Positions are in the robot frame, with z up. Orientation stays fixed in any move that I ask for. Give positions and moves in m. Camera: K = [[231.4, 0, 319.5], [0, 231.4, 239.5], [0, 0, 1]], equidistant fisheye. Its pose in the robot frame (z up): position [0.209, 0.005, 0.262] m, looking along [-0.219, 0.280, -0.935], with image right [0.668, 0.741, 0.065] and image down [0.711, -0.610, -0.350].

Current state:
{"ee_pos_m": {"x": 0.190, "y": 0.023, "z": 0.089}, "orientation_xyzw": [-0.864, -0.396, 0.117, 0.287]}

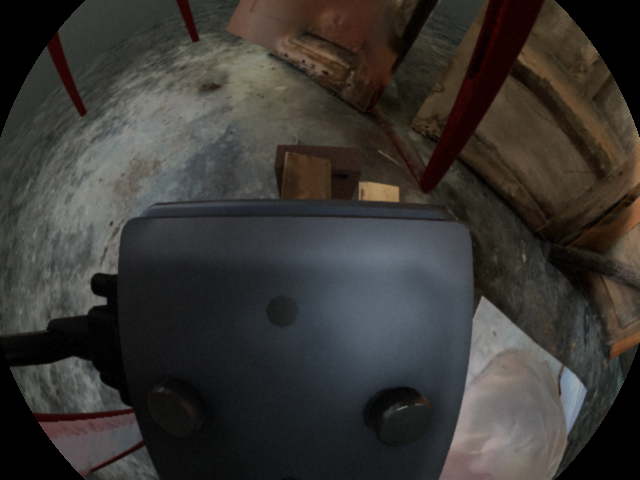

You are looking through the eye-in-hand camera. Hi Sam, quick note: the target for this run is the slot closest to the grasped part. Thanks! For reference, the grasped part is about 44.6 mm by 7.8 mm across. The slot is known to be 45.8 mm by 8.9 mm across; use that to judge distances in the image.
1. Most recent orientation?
[-0.864, -0.396, 0.117, 0.287]
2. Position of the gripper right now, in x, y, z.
{"x": 0.190, "y": 0.023, "z": 0.089}
